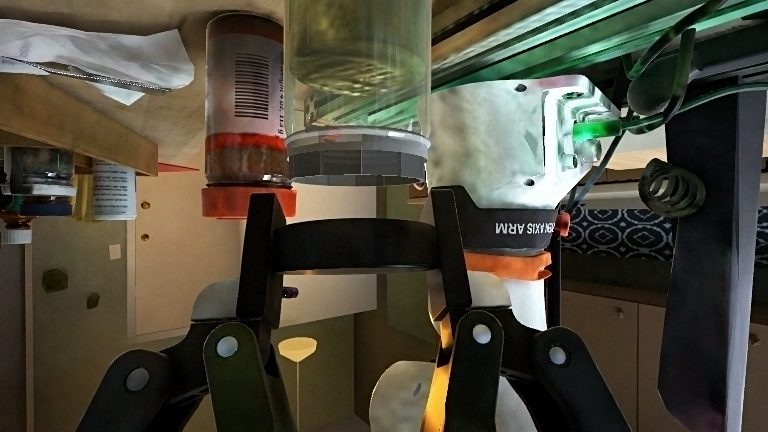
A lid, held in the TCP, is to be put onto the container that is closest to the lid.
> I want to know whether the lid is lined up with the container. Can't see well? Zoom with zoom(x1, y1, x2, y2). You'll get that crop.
zoom(230, 20, 540, 330)
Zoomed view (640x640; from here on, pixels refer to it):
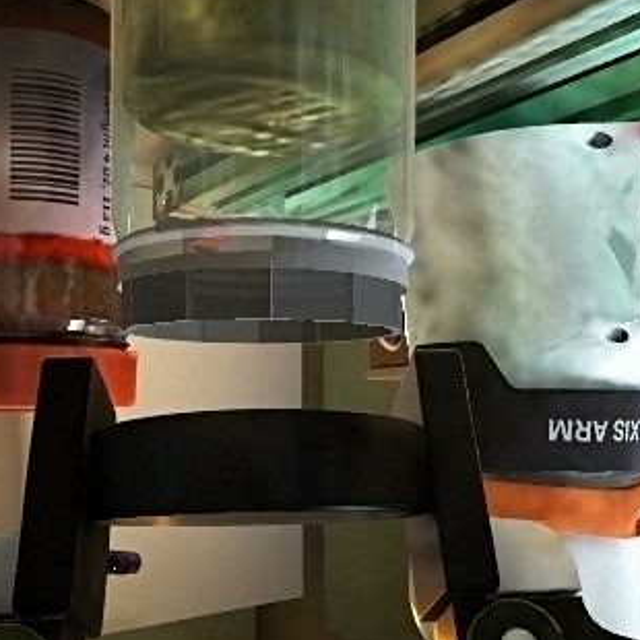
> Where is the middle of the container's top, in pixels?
(263, 333)
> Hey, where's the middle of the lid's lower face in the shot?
(261, 437)
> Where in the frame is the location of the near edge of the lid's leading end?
(259, 407)
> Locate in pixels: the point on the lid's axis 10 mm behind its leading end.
(262, 503)
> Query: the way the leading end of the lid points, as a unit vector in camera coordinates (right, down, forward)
[-0.03, -0.98, 0.18]
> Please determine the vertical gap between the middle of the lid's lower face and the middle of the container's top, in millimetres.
16.4 mm
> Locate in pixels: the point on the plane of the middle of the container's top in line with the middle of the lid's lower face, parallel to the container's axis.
(260, 330)
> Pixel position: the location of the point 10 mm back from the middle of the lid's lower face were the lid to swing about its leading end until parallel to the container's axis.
(261, 502)
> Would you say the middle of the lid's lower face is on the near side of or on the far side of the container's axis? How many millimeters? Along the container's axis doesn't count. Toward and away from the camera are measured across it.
Unclear from this view: probably between 9.0 mm to the near side and 7.0 mm to the far side. I'd look again from closer, or from another side.
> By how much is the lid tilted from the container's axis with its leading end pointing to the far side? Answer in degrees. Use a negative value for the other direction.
11
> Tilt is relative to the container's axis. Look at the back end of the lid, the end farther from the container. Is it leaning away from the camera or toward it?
Toward it
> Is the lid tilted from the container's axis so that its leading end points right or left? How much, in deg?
Left, 1°
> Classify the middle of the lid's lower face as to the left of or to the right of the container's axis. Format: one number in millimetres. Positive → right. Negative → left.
-0.5
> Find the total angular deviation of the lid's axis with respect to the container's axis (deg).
11°
